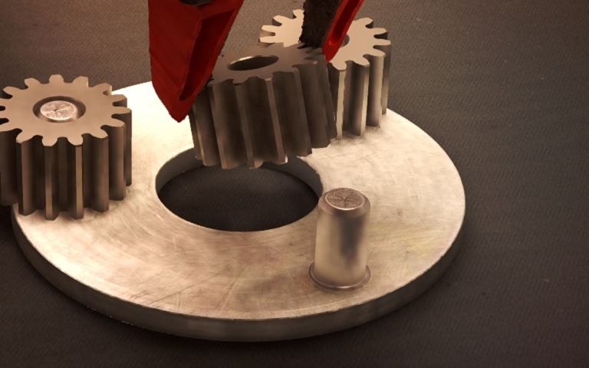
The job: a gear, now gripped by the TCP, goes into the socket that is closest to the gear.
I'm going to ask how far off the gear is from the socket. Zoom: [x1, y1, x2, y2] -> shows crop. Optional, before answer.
[140, 0, 490, 350]
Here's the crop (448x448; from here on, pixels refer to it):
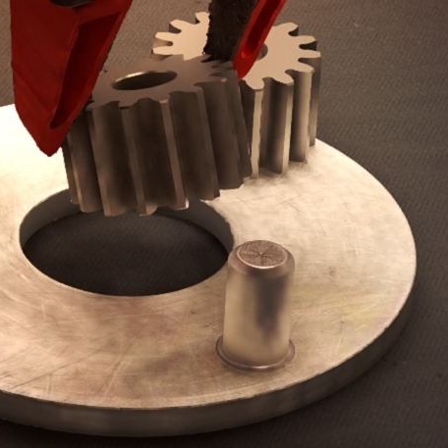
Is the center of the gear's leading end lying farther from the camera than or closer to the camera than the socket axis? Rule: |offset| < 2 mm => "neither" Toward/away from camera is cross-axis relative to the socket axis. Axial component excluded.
Closer
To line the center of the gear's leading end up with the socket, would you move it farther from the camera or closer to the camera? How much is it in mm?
5.5 mm farther
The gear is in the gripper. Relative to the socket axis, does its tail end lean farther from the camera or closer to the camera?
Farther
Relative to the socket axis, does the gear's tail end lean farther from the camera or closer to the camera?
Farther
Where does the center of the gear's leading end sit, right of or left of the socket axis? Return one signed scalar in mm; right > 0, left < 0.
+7.8
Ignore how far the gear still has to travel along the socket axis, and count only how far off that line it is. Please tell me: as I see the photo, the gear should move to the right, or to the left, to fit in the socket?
To the left
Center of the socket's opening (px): (126, 236)
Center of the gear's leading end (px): (161, 186)
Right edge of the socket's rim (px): (233, 240)
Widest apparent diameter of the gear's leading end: 182 px
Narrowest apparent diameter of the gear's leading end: 53 px
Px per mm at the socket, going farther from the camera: 2.3
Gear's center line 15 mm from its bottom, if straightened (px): (164, 129)
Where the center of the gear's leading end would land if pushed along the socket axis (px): (159, 250)
